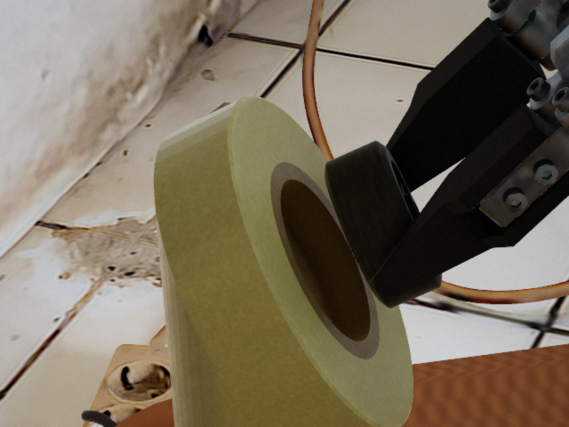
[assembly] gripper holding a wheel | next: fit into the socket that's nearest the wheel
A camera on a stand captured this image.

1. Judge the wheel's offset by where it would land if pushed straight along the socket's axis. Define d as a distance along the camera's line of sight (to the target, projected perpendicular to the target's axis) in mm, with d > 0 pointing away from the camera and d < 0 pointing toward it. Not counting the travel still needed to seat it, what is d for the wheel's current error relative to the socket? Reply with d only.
3
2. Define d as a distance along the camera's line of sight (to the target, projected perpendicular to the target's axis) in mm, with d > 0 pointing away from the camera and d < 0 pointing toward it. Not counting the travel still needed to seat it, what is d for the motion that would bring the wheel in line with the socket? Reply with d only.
-3
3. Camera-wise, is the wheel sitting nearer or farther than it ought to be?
farther
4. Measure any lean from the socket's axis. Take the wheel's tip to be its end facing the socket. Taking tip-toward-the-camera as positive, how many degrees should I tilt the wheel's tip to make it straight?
-12 degrees
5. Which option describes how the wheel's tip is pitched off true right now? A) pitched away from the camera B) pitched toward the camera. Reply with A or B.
B
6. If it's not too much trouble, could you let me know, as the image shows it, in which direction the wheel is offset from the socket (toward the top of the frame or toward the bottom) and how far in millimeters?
Toward the top of the frame, 2 mm
